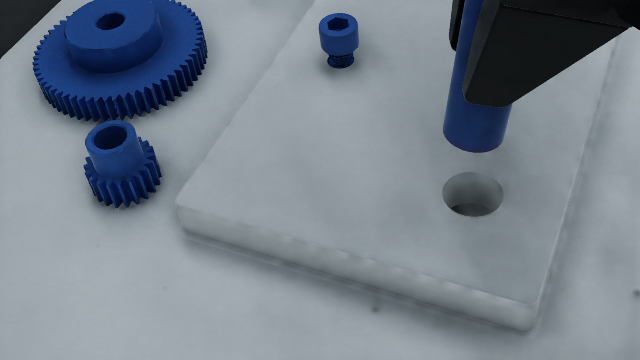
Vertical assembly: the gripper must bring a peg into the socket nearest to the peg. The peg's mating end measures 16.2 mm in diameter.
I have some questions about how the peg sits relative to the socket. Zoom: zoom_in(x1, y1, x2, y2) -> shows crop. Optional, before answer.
zoom_in(380, 90, 580, 290)
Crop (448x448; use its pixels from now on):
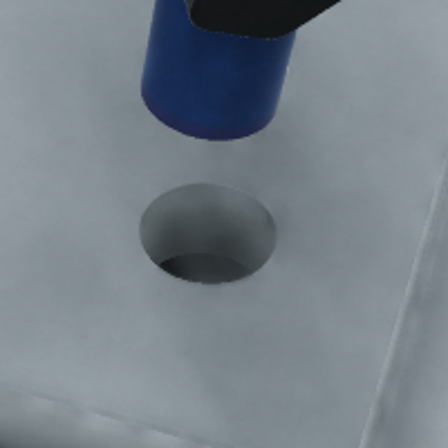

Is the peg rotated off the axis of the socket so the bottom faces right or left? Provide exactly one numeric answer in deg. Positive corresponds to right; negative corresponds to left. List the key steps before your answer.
Bottom at [208, 96]
10 mm back along its center line: [222, 30]
If it were straight, that would be at [212, 32]
The difference has a component of 9.2 px right
At about 9.01 px/mm, that's 9.2 / 9.01 = 1.0 mm
Its back end leans asin(1.0 / 10) = 6° that way, so its bottom points left
Answer: -6

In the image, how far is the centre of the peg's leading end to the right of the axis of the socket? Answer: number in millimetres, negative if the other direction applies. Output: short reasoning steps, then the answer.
Bottom at [208, 96], socket at [207, 231]
Gap along the axis ≈ 22.3 mm
Pushed straight in, it lands at [199, 223]
Its miss has a component of 9.1 px left
Scale that way ≈ 8.1 px/mm
Offset = 9.1 / 8.1 = 1.1 mm
Answer: -1.1

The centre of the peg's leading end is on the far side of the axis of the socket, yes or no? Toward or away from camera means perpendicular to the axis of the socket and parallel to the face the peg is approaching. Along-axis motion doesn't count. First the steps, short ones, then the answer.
Bottom at [208, 96], socket at [207, 231]
Gap along the axis ≈ 22.3 mm
Pushed straight in, it lands at [199, 223]
Its miss has a component of 6.9 px to the far side
Scale that way ≈ 5.92 px/mm
Offset = 6.9 / 5.92 = 1.2 mm
Answer: yes

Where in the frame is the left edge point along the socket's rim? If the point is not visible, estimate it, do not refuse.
[139, 226]

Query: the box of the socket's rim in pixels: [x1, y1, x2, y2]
[140, 182, 276, 282]

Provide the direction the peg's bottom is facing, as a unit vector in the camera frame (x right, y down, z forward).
[-0.02, 0.70, 0.72]

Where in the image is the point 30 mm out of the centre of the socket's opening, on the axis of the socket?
[221, 54]
